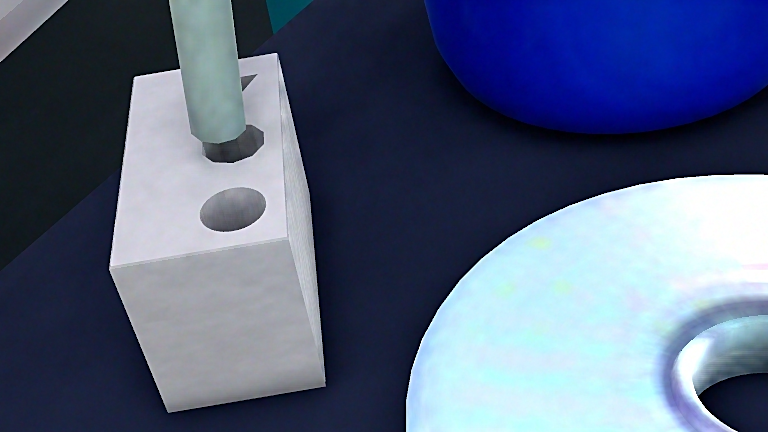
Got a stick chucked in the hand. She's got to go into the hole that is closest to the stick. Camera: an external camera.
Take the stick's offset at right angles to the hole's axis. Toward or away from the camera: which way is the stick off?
Toward the camera
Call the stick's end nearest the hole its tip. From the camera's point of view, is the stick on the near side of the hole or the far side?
The near side.
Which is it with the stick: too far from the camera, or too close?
Too close to the camera, 1.7 mm.
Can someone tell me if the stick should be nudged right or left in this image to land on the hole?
It should be nudged right.
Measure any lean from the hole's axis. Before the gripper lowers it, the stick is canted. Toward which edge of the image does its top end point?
Right
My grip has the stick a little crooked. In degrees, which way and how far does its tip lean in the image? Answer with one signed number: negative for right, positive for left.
6°
